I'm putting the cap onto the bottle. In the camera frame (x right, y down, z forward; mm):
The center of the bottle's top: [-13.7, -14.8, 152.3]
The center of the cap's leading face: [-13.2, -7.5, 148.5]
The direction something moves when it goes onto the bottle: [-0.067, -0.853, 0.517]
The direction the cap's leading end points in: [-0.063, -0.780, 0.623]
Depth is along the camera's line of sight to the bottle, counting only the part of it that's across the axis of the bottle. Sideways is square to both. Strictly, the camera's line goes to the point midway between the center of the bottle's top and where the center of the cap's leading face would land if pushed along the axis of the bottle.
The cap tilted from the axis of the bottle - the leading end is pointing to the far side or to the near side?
far side
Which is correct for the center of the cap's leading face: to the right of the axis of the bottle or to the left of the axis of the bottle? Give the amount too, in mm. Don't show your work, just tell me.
0.0 mm
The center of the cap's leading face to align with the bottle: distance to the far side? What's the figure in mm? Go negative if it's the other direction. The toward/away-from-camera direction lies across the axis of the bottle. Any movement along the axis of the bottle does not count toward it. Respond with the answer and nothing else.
-0.5
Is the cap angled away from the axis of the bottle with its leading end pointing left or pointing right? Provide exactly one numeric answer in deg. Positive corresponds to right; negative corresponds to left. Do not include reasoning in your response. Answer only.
1
